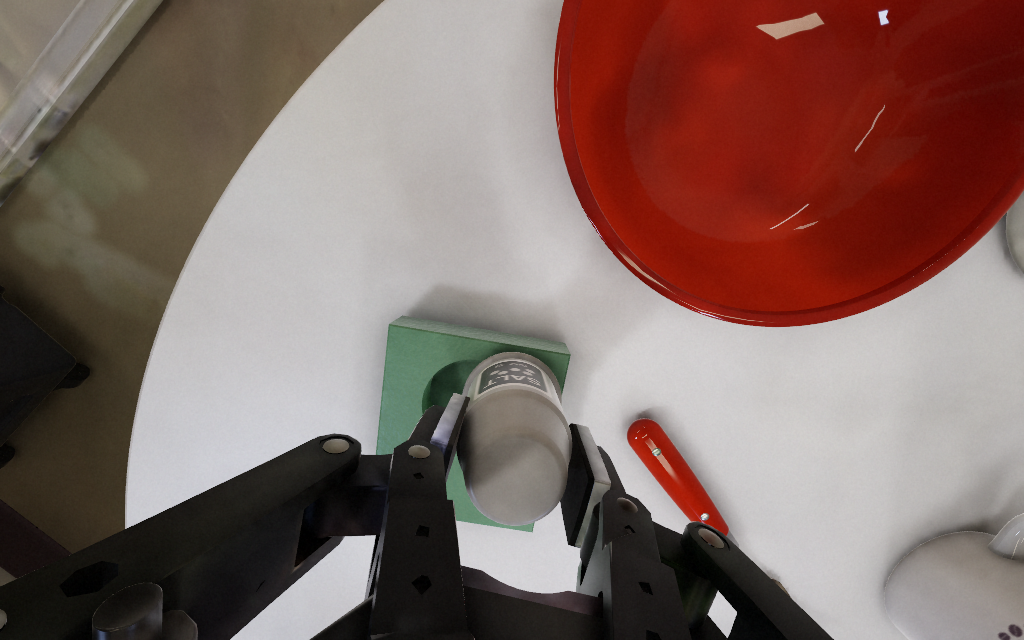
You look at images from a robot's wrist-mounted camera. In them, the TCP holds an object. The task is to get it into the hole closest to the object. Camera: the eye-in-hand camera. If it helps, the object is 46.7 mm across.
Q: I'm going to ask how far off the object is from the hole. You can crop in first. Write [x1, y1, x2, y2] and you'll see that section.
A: [370, 220, 720, 570]
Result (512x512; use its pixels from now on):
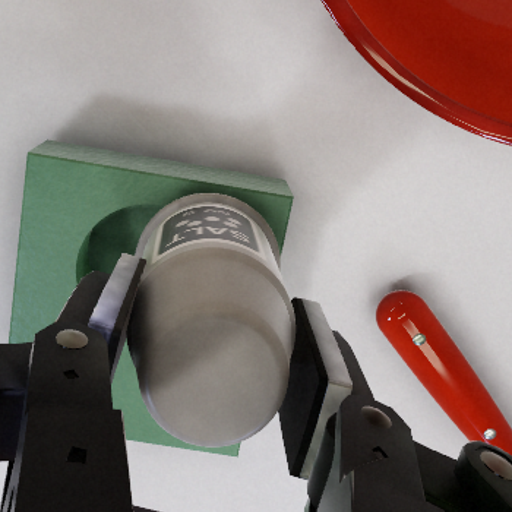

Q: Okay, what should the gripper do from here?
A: Tilt the object's tail end 7° further from the camera, pivoting on its leading end. Shift the object 18.2 mm to the left and 9.3 mm further from the camera. Then slide it straight in.

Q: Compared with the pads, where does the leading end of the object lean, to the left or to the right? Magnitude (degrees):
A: 0°

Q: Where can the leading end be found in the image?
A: (207,262)

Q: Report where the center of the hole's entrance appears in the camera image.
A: (149,274)

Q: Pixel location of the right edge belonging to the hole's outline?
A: (222,285)

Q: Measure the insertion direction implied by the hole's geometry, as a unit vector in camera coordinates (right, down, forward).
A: [0.01, -0.21, 0.98]

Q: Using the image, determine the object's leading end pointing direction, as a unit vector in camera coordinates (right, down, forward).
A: [-0.02, -0.08, 1.00]

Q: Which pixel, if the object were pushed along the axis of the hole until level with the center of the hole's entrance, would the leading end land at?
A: (207,257)
